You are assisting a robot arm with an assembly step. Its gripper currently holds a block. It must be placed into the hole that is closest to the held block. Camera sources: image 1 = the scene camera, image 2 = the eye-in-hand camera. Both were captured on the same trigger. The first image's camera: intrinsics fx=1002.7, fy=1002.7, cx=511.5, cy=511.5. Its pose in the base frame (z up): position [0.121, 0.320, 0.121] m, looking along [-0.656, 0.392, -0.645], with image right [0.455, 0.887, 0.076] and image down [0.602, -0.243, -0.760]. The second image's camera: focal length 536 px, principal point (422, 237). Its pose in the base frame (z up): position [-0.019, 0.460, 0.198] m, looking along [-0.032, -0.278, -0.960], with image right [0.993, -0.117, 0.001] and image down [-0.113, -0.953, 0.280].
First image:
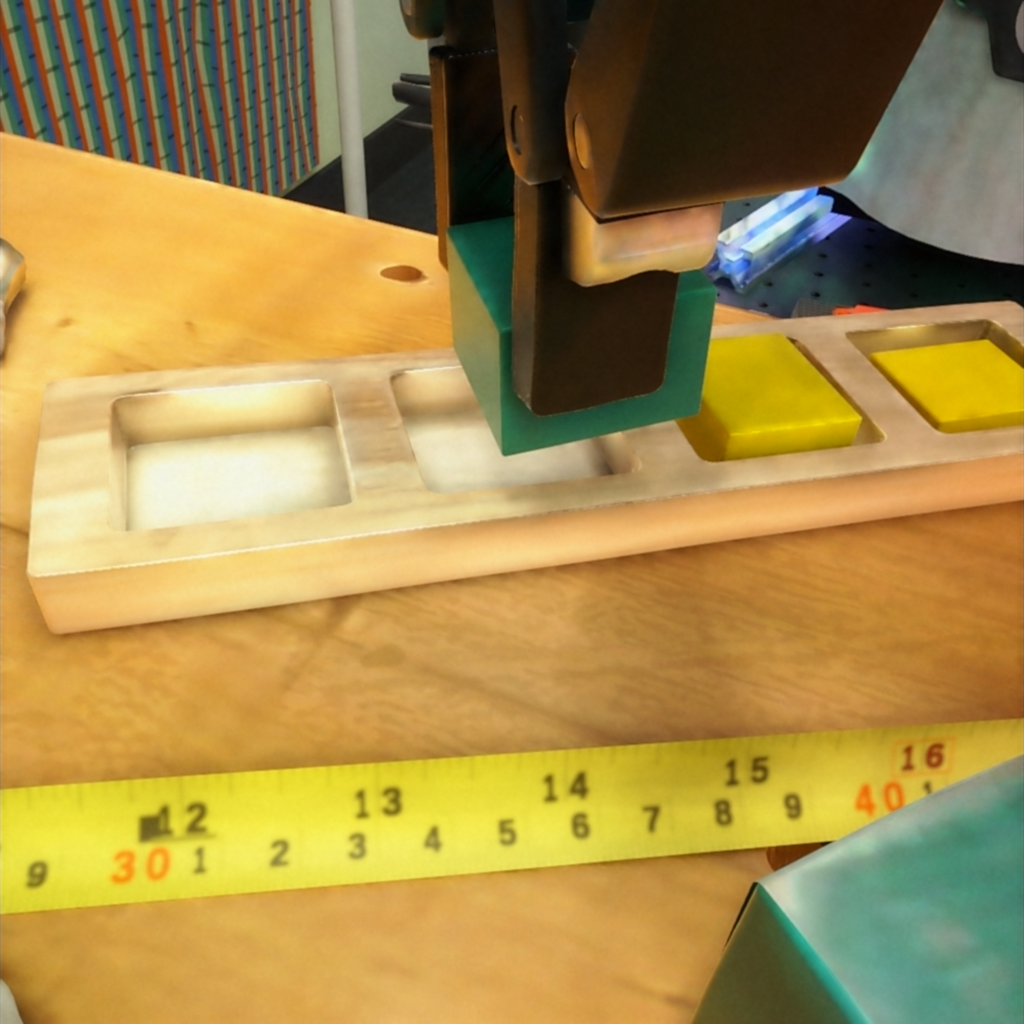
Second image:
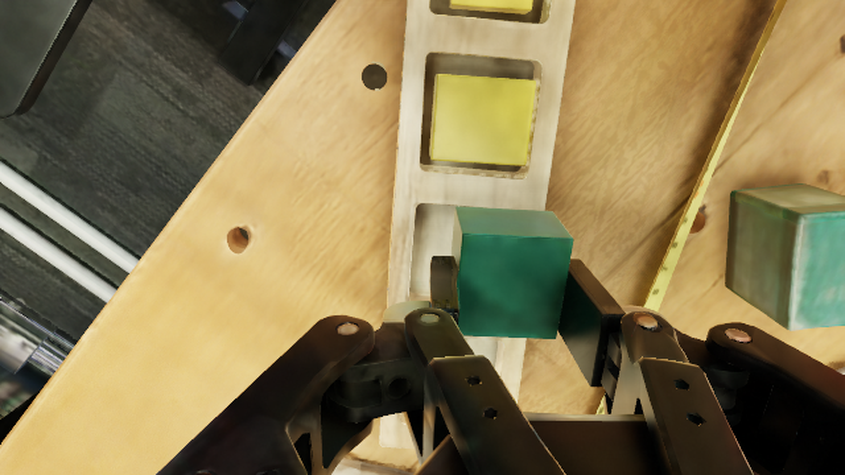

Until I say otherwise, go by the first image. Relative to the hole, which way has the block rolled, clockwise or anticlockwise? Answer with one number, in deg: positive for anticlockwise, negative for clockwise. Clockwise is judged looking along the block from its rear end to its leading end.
1
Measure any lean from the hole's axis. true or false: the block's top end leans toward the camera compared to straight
true
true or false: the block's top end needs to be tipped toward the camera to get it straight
false
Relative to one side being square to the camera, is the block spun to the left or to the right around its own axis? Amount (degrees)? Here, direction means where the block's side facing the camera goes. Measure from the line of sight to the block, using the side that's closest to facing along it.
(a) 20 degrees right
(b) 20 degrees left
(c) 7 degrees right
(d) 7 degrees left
a
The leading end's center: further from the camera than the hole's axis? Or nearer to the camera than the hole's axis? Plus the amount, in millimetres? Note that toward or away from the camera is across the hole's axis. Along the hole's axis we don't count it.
Nearer, 6.8 mm
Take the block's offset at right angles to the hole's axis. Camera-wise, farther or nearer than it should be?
Nearer
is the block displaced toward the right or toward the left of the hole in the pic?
toward the right
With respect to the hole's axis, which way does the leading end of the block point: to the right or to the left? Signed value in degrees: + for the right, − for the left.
5
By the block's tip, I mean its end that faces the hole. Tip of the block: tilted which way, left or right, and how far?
5° to the right
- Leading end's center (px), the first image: (571, 380)
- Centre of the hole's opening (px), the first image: (510, 420)
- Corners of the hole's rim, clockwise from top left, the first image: (387, 373), (578, 357), (646, 471), (427, 496)
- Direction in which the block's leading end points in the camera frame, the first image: [0.02, 0.72, 0.70]
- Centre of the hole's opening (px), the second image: (463, 259)
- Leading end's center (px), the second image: (498, 255)
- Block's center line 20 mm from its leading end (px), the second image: (509, 283)
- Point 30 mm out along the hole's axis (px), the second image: (471, 290)
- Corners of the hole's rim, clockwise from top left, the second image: (415, 202), (523, 210), (509, 313), (407, 305)
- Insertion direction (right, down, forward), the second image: [0.00, -0.28, 0.96]
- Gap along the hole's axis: 14.3 mm
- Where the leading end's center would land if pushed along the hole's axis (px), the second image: (493, 243)
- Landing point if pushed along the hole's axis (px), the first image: (561, 447)
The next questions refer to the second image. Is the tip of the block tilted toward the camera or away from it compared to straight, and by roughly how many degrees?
Toward the camera, 7°
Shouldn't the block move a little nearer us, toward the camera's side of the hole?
No
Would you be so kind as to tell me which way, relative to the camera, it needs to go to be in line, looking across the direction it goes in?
Away from the camera
